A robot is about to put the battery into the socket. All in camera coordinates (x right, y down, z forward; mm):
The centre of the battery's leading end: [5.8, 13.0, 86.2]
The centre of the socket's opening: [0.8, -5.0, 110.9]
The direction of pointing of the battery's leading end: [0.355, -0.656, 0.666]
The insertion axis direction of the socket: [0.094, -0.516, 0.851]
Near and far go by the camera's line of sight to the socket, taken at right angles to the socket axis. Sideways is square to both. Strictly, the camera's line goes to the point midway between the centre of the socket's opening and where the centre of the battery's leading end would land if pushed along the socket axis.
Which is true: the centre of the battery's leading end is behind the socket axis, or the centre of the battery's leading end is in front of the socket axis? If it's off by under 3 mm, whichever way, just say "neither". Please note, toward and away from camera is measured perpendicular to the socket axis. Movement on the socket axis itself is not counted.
neither

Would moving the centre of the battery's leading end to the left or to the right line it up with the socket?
left

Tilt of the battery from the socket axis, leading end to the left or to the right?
right

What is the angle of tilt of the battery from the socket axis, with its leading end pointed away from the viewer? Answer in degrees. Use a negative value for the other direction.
-14
